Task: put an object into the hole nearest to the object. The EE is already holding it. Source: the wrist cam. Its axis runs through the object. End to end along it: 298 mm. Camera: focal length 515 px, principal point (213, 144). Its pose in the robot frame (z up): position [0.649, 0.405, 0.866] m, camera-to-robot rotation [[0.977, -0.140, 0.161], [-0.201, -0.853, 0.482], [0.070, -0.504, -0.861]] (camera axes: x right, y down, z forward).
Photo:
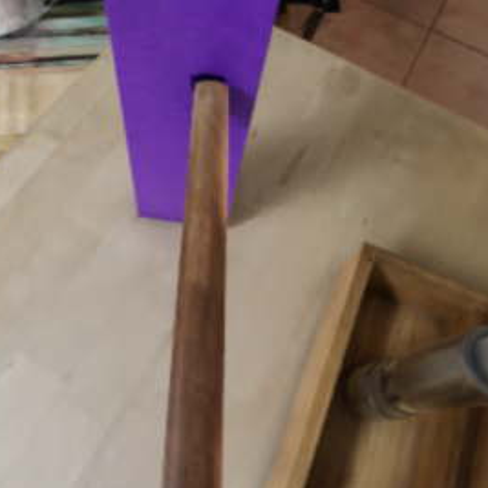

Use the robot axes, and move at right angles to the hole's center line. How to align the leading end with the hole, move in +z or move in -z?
-z

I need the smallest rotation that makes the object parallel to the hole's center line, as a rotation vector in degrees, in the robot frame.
[0, 0, -5]

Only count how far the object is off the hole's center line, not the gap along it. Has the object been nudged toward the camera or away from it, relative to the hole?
Toward it

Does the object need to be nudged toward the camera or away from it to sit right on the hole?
Away from it
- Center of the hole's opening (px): (210, 87)
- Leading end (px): (210, 90)
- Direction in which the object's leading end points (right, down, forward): [0.04, -0.86, 0.51]
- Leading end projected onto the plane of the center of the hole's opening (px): (211, 84)
